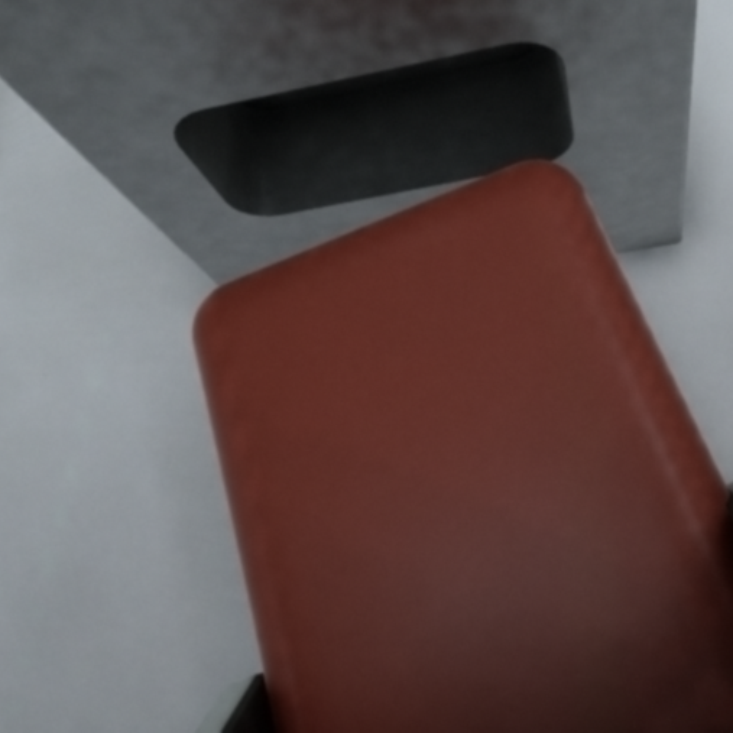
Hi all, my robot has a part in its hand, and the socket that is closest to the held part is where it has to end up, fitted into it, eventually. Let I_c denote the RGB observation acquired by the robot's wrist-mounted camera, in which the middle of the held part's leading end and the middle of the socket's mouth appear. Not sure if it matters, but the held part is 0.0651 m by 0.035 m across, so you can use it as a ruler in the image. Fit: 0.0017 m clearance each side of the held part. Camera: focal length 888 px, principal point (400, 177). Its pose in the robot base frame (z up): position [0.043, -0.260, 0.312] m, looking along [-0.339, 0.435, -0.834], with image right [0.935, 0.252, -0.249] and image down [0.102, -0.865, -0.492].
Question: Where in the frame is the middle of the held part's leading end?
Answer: (387, 248)
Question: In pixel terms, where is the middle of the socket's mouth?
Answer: (380, 140)
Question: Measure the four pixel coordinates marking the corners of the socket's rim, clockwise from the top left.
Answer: (155, 119), (560, 32), (577, 158), (243, 222)
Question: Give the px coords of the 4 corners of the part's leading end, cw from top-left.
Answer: (193, 288), (541, 144), (556, 212), (261, 332)
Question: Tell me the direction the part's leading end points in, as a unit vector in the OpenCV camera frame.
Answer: [-0.31, -0.83, 0.46]
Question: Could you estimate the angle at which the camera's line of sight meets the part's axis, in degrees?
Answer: 66°
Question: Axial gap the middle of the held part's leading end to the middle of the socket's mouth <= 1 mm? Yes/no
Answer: no
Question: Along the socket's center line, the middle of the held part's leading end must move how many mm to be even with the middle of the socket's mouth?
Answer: 21.9 mm
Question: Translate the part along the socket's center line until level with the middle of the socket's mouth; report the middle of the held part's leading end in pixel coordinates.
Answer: (379, 140)
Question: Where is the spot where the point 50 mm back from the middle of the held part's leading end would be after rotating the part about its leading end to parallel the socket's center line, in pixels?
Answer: (412, 570)
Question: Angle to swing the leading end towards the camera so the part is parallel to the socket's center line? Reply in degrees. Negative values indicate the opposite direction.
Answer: -3
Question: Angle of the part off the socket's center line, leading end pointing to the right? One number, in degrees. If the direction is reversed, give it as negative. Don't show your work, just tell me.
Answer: -13
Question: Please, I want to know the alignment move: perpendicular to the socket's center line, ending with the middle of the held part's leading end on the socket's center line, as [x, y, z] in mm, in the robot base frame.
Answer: [0.1, 0.0, -0.1]
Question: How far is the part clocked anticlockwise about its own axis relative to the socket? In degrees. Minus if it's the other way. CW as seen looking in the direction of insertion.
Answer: 1
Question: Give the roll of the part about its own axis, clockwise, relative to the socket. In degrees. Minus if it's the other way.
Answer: -1
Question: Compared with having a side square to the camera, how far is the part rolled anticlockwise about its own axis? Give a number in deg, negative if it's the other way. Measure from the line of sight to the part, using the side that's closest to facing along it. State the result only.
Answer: 8
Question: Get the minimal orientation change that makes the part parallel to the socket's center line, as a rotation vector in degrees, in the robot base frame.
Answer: [-5, -2, -12]
